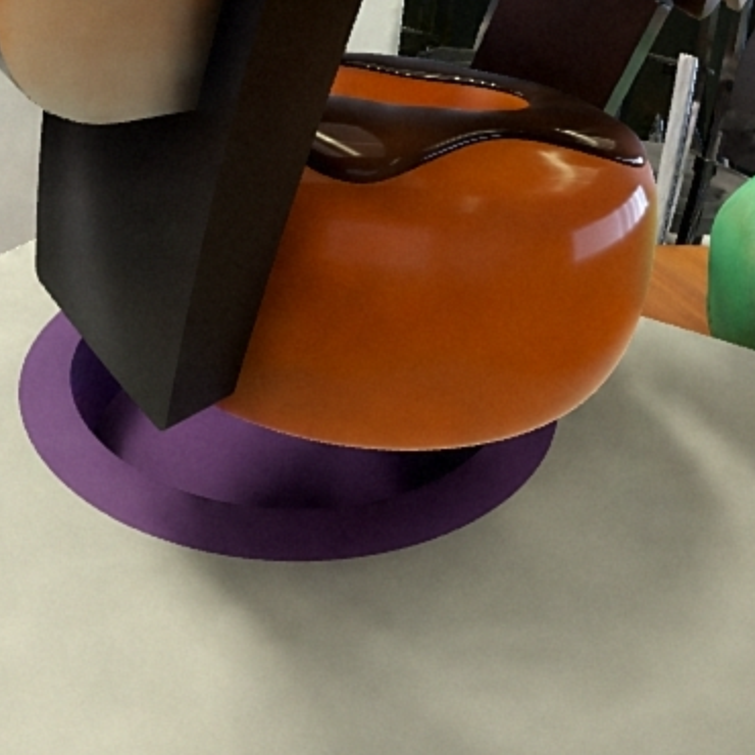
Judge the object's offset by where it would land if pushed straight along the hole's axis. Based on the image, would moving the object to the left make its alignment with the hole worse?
No
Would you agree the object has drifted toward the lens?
Yes
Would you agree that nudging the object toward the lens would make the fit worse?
Yes
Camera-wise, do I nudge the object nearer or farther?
farther
